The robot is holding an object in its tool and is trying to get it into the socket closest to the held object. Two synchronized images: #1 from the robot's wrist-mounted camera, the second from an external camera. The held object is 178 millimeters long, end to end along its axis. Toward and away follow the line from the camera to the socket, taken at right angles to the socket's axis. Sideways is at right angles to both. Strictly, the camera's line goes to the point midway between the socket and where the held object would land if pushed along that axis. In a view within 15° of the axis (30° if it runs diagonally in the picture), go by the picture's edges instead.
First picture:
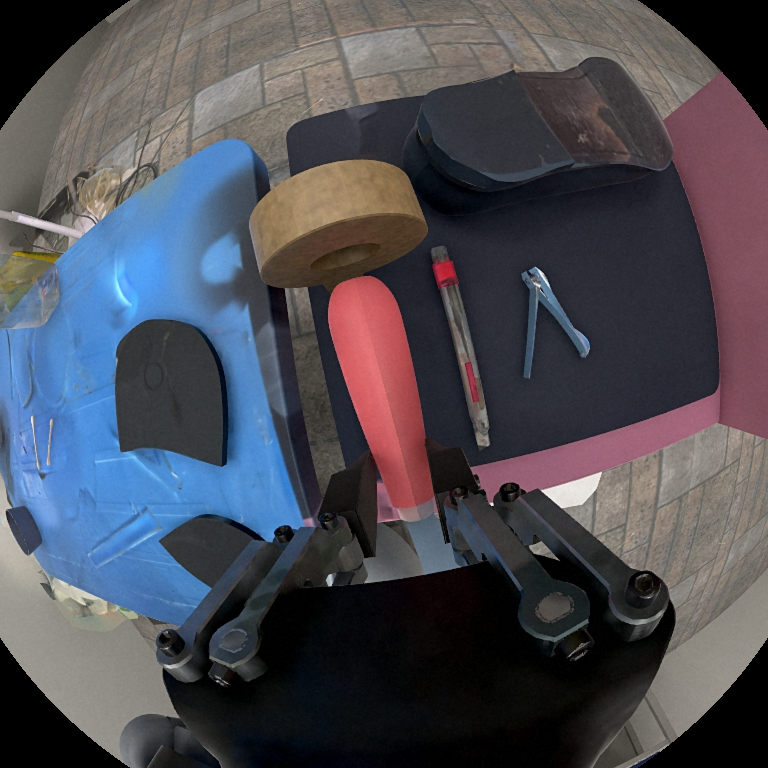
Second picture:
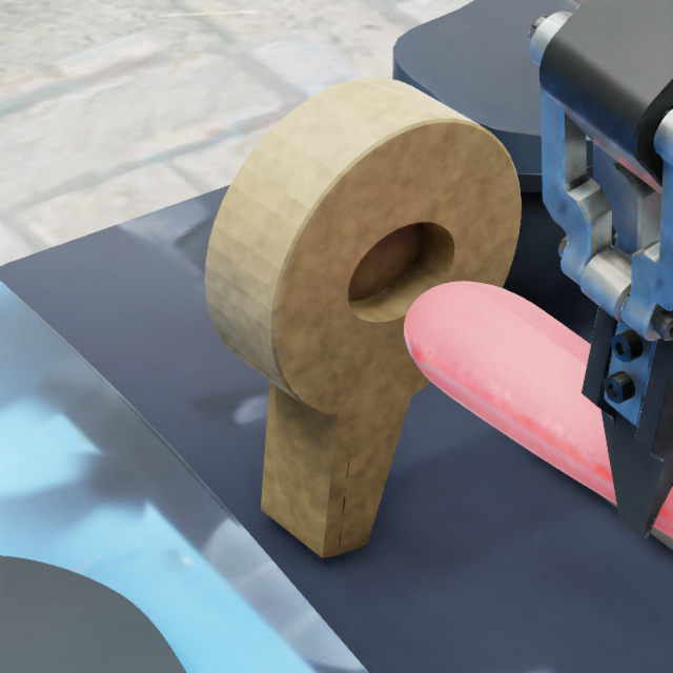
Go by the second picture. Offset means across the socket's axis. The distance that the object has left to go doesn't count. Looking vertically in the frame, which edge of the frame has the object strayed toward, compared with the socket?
The bottom edge
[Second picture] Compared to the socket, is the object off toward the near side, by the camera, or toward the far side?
Toward the far side, 3.3 mm.
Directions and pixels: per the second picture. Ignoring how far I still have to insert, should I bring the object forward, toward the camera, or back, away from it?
I should bring it forward.
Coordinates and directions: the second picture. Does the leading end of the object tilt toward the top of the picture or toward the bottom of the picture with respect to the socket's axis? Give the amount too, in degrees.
down, 1°
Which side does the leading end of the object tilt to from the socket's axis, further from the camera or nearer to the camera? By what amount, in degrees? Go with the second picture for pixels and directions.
further, 2°
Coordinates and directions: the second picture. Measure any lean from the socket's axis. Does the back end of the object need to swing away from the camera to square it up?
Yes
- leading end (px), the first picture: [353, 281]
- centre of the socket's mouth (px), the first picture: [345, 256]
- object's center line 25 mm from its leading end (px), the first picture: [369, 335]
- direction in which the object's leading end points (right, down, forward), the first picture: [-0.28, -0.96, -0.06]
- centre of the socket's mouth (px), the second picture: [402, 272]
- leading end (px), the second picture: [432, 310]
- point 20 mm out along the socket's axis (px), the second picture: [462, 311]
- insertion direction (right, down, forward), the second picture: [-0.64, -0.44, 0.63]
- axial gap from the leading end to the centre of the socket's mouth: 10.5 mm
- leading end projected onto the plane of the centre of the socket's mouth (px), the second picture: [401, 290]
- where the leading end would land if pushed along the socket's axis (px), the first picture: [347, 259]
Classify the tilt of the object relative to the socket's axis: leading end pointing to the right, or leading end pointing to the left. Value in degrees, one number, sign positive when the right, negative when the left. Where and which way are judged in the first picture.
1
